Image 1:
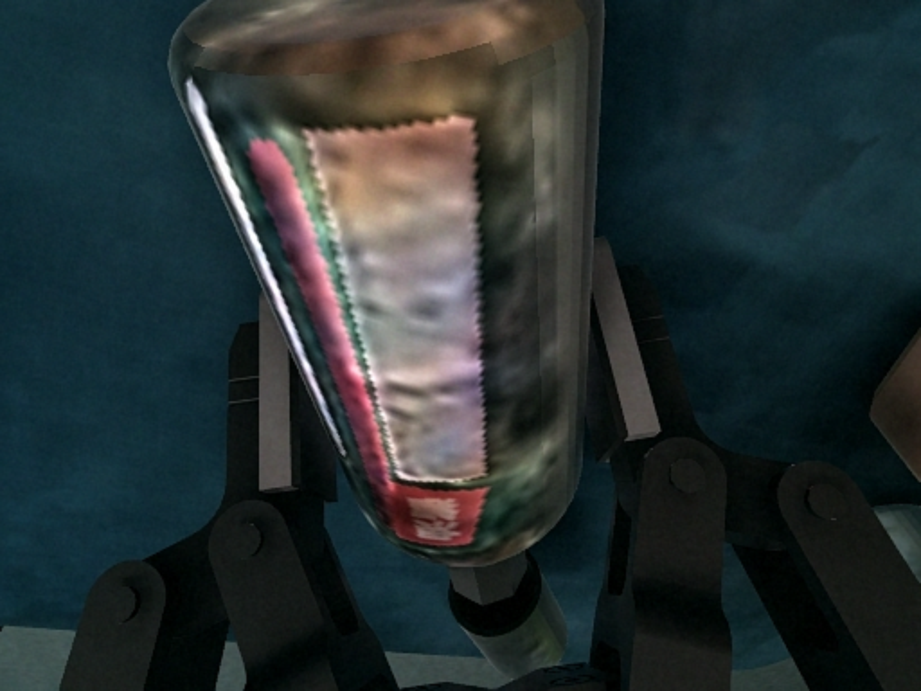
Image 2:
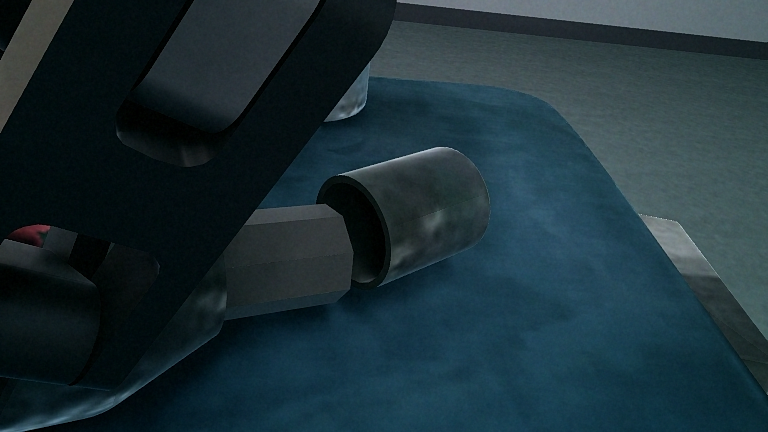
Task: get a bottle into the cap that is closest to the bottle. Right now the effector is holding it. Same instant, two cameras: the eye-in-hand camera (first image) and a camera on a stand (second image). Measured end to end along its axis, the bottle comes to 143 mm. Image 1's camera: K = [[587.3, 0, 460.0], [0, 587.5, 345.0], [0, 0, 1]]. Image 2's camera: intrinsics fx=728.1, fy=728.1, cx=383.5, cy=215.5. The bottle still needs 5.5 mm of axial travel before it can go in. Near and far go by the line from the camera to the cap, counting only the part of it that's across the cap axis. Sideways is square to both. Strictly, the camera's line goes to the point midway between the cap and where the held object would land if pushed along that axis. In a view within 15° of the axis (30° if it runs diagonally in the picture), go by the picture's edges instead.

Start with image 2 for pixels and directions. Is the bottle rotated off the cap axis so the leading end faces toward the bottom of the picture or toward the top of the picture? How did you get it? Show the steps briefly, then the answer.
Leading end at [330, 253]
20 mm back along its center line: [246, 263]
If it were straight, that would be at [255, 280]
The difference has a component of 18.9 px toward the top of the picture
At about 4.73 px/mm, that's 18.9 / 4.73 = 4.0 mm
Its rear end leans asin(4.0 / 20) = 12° that way, so its leading end points toward the bottom of the picture
Answer: down

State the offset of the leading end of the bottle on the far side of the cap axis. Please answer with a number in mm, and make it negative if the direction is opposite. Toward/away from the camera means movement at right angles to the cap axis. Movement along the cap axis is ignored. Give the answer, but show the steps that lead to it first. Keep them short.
Image 2: leading end at [330, 253], cap at [351, 233]
Image 1: leading end at [486, 565], cap at [493, 586]
Let g be the gap along the axis, d the offset away from image 2's camera, and s the offset downward in image 2
s ≈ 2.7 mm
In image 2 it looks 5.8 mm out along the axis: 0.82 g + 0.57 d - 0.01 s = 5.8
In image 1 it looks 1.5 mm across the axis (right is positive): 0.96 d - 0.27 s = 1.5
Solving: g = 5.5 mm, d = 2.3 mm
Answer: 2.3

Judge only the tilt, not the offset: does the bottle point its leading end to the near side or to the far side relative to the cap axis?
near side

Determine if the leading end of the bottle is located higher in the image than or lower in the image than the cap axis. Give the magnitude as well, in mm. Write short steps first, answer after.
Leading end at [330, 253], cap at [351, 233]
Gap along the axis ≈ 5.5 mm
Pushed straight in, it lands at [349, 246]
Its miss has a component of 11.7 px toward the bottom of the picture
Scale that way ≈ 4.35 px/mm
Offset = 11.7 / 4.35 = 2.7 mm
Answer: lower, 2.7 mm
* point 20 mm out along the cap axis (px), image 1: [470, 550]
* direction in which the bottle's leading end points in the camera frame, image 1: [0.11, 0.71, 0.69]
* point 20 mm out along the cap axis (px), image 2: [278, 258]
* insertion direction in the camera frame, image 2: [0.75, -0.25, 0.61]
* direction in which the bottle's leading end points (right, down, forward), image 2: [0.86, -0.08, 0.50]
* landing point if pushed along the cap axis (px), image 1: [492, 574]

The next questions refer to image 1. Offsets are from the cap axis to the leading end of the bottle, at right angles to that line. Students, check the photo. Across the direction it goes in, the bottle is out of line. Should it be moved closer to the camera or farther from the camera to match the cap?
Closer

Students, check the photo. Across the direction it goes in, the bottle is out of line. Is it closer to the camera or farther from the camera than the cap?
Farther
